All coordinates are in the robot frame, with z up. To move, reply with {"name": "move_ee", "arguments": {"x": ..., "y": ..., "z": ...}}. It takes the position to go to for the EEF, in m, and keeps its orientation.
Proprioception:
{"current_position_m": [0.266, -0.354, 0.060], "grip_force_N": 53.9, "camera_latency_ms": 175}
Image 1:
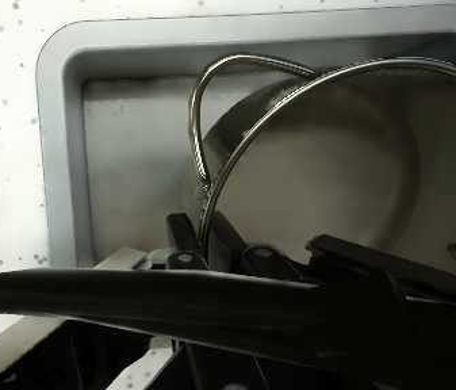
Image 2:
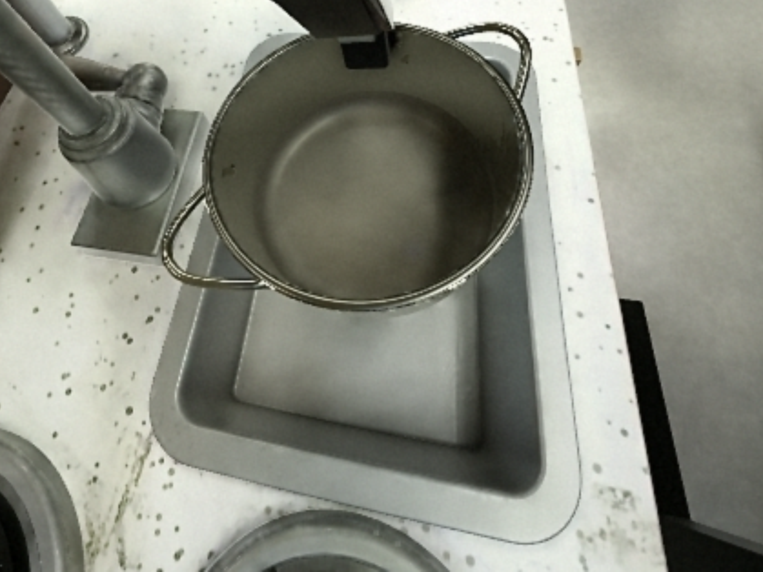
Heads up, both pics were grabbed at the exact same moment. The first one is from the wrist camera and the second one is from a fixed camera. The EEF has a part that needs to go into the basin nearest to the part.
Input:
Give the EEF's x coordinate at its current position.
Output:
0.266 m

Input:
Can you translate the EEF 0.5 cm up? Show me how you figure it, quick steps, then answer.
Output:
Now at [0.266, -0.354, 0.060]
Move by [0.000, 0.000, 0.005]
x: 0.266 + 0.000 = 0.266
y: -0.354 + 0.000 = -0.354
z: 0.060 + 0.005 = 0.065
Answer: {"name": "move_ee", "arguments": {"x": 0.266, "y": -0.354, "z": 0.065}}
